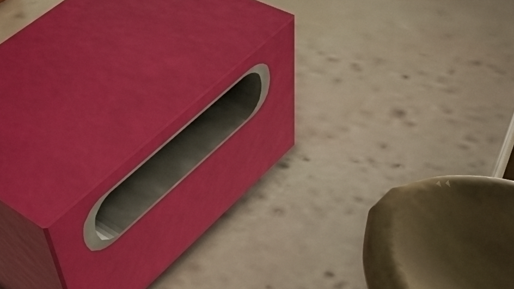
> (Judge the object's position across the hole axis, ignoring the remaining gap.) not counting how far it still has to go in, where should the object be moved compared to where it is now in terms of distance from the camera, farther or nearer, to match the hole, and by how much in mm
nearer, 6 mm
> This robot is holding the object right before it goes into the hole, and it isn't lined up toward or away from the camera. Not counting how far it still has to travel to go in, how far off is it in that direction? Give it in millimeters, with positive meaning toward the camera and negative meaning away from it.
-6 mm
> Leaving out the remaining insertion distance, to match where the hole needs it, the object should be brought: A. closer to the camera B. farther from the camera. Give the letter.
A
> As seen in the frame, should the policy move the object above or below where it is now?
Below
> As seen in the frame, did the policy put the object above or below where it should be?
Above
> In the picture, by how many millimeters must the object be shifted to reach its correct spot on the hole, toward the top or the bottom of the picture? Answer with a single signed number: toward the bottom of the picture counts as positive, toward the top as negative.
+9 mm
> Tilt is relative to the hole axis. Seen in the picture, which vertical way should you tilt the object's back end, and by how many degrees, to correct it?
Up, 8.7°
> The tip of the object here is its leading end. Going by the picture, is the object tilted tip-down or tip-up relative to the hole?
tip-up
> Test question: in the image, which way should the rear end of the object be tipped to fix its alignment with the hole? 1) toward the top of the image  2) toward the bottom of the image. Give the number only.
1
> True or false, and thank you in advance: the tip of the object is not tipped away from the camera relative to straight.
True
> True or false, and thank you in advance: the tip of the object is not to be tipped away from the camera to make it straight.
False
